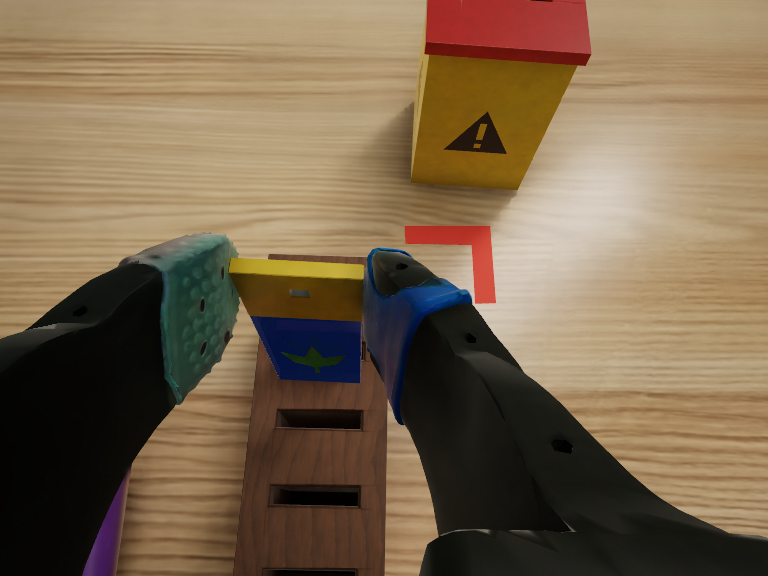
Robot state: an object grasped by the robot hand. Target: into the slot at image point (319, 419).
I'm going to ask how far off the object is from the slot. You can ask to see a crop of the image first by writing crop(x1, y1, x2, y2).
crop(150, 250, 400, 500)
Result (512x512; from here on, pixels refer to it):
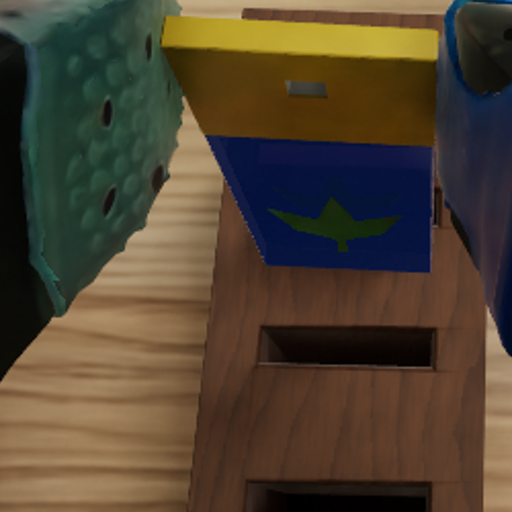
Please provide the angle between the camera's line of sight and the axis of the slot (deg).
10°
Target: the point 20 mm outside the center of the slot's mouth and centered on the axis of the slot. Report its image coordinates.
x=335, y=326
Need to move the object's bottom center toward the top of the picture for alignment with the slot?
no
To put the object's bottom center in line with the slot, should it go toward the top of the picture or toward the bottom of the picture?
down
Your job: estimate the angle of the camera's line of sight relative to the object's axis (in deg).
16°
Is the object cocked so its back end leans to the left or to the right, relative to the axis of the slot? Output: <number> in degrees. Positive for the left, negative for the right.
-1
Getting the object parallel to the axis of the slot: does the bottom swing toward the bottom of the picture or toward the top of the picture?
up
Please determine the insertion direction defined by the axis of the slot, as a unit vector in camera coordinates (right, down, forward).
[-0.04, 0.38, 0.93]
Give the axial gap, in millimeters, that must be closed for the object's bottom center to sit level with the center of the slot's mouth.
Can't tell exactly when looking along the axis: about 0 to 19 mm. A look from the side would settle it.
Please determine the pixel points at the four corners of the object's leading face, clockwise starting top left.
x=267, y=245, x=432, y=253, x=431, y=273, x=264, y=265
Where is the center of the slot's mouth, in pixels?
x=346, y=347
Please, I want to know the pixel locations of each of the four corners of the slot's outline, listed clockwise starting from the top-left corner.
x=259, y=325, x=435, y=329, x=433, y=369, x=255, y=365
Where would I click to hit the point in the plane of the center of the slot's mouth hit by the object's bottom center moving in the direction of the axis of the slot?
x=355, y=279
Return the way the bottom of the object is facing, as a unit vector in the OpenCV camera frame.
[-0.04, 0.42, 0.90]
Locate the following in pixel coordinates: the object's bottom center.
x=349, y=259
